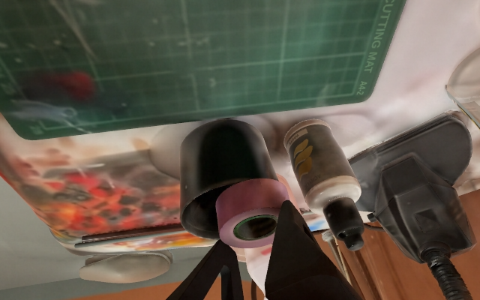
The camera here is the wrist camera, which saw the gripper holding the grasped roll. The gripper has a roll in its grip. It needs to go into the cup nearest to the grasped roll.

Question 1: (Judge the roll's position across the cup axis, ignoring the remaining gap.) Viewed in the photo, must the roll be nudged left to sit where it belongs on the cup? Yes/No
Yes
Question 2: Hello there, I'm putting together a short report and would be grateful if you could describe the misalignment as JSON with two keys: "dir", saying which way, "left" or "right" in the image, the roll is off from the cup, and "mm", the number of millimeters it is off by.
{"dir": "right", "mm": 12.0}
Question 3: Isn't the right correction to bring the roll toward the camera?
No
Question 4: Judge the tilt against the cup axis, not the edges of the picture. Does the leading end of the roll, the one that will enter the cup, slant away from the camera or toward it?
away
